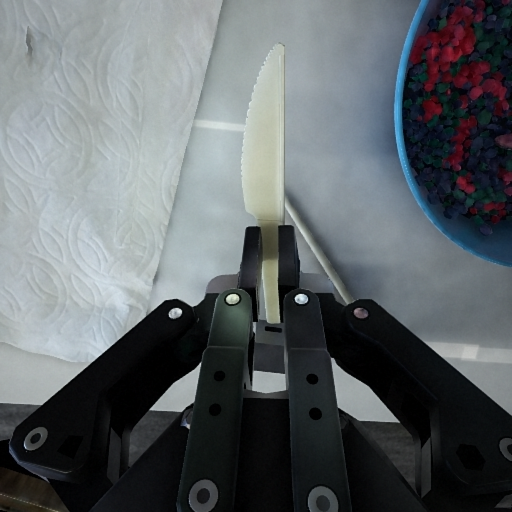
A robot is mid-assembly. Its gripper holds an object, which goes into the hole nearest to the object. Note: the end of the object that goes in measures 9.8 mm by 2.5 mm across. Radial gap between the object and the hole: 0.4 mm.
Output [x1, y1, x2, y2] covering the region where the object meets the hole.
[230, 280, 330, 380]
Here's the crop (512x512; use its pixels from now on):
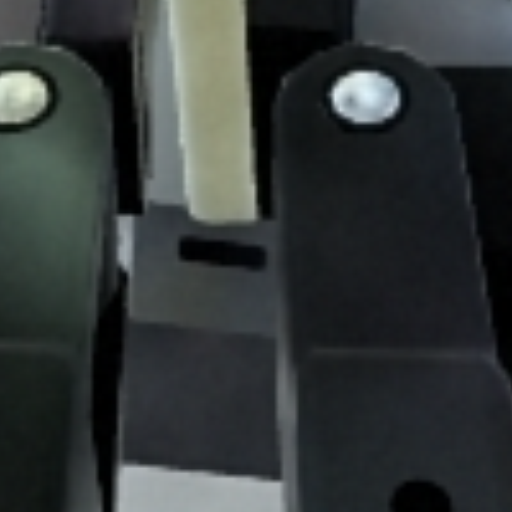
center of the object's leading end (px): [228, 215]
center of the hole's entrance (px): [222, 253]
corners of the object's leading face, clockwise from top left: [191, 206], [265, 205], [266, 224], [191, 225]
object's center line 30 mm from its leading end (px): [223, 63]
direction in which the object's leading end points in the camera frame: [0.06, 0.67, 0.74]
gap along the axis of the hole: 0.41 cm
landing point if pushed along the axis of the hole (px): [222, 233]
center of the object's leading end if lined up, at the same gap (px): [228, 235]

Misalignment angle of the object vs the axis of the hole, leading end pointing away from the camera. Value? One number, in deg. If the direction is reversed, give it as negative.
4

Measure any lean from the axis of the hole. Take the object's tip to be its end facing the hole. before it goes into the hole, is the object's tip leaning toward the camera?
no

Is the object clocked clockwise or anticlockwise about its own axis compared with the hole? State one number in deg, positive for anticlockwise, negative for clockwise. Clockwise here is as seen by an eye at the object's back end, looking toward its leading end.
2

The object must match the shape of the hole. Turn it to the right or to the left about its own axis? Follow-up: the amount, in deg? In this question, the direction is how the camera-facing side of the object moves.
left, 2 degrees

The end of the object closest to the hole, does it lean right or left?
It leans right.

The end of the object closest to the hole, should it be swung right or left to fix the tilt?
It should be swung left.

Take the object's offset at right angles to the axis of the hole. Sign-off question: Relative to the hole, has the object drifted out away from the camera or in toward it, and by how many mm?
Out away from the camera, 2.5 mm
